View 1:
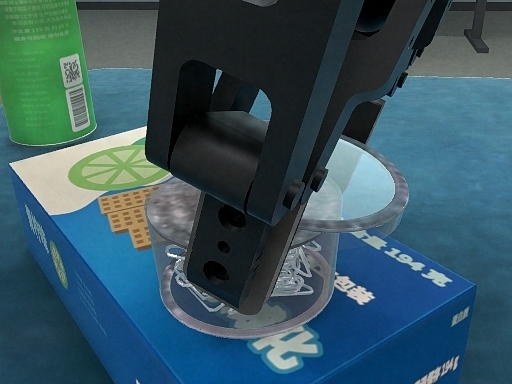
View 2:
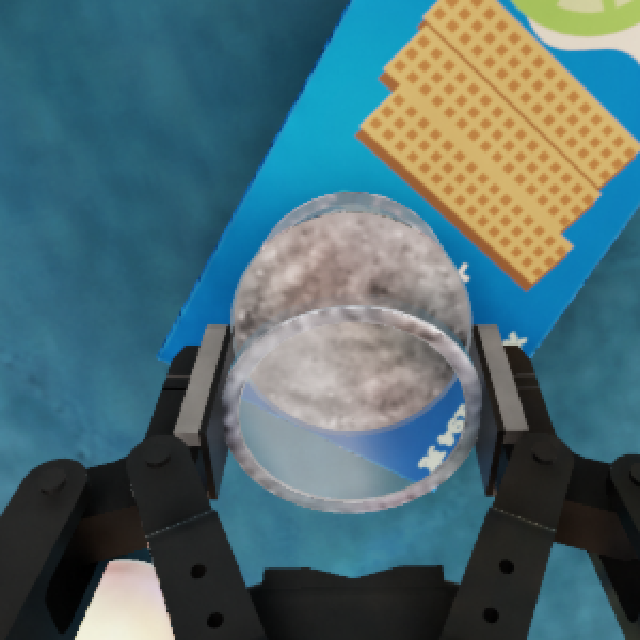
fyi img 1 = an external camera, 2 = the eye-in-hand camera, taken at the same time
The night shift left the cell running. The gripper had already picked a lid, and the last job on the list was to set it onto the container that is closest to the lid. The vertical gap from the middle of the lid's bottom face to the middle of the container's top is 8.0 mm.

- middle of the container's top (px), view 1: (244, 200)
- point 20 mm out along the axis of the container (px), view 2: (351, 362)
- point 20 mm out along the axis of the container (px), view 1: (241, 137)
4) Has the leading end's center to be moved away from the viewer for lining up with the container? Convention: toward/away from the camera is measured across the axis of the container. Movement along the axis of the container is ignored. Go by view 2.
no
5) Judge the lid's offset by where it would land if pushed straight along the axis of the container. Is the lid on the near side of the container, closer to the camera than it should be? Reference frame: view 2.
No
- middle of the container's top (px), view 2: (352, 327)
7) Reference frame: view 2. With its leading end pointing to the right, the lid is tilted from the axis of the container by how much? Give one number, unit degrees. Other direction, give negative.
-1
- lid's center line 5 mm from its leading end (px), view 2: (353, 416)
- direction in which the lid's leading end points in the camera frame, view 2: [-0.06, -0.48, 0.88]
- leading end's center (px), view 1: (295, 184)
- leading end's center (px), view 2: (353, 402)
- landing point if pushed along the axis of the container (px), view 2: (353, 387)
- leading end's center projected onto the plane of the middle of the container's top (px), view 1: (295, 209)
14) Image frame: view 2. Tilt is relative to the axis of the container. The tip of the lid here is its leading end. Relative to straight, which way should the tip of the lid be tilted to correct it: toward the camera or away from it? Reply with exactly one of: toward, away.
away
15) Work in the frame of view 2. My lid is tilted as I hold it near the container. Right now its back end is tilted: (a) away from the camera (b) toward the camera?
a
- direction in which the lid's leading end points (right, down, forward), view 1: [-0.15, 0.85, 0.50]
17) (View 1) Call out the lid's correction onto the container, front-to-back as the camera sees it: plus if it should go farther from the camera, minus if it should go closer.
+6 mm
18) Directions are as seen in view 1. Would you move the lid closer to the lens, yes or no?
No
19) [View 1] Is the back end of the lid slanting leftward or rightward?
It slants rightward.
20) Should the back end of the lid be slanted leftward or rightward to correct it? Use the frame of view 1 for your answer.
It should be slanted leftward.
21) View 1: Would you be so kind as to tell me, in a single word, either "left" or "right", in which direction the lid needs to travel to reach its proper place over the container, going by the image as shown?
left
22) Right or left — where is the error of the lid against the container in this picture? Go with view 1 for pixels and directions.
Right
